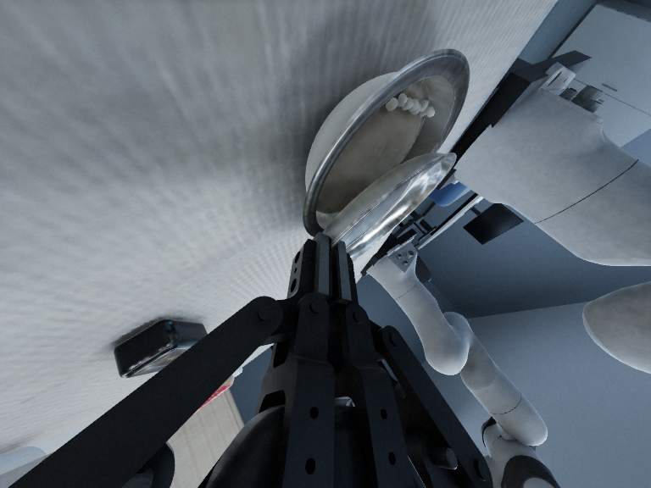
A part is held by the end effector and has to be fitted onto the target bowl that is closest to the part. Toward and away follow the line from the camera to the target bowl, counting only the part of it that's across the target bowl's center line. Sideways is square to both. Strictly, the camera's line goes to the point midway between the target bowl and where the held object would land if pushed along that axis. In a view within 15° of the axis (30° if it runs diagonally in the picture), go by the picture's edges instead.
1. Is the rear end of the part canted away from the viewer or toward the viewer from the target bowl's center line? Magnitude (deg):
away, 5 deg
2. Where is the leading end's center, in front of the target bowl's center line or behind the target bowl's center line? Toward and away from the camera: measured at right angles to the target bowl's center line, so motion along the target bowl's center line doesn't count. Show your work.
Leading end at [364, 217], target bowl at [383, 176]
Gap along the axis ≈ 8.3 mm
Pushed straight on, it lands at [357, 210]
Its miss has a component of 6.1 px away from the viewer
Scale that way ≈ 0.47 px/mm
Offset = 6.1 / 0.47 = 13.0 mm
Final answer: behind
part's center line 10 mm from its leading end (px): [372, 226]
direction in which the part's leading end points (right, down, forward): [-0.61, -0.75, 0.25]
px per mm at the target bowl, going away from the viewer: 0.5
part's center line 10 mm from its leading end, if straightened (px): [371, 226]
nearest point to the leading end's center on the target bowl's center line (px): [391, 183]
